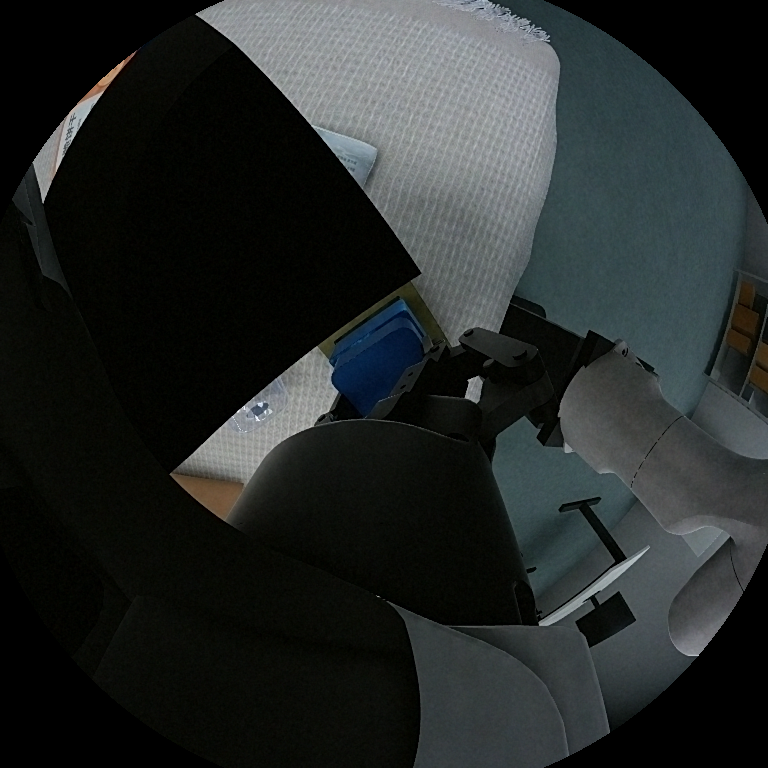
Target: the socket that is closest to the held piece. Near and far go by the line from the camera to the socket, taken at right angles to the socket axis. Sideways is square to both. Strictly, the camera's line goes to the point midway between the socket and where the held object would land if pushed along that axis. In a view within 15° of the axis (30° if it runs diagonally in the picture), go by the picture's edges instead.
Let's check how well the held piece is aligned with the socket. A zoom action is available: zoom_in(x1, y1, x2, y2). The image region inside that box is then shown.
zoom_in(270, 250, 490, 470)
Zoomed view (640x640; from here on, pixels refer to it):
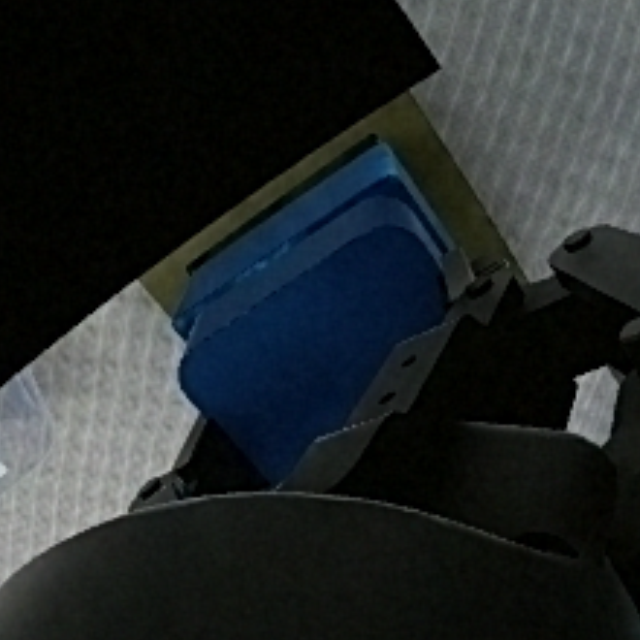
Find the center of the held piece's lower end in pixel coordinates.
(352,298)
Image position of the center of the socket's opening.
(342,286)
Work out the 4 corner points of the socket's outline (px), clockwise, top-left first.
(183,268), (373,131), (489,305), (315,424)
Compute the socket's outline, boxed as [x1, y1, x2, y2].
[183, 131, 489, 424]
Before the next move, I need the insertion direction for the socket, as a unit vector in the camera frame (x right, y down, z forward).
[-0.15, -0.46, 0.88]
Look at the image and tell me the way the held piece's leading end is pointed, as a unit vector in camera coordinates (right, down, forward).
[0.00, -0.47, 0.88]
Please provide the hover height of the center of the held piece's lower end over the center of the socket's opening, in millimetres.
11.0 mm
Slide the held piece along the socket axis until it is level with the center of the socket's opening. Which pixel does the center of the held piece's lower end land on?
(345,285)
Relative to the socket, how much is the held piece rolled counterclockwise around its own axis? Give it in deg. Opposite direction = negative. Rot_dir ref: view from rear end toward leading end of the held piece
1
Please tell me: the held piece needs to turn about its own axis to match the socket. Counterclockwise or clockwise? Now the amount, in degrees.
Clockwise, 1 degree
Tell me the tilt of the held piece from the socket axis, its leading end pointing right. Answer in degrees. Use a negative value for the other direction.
8
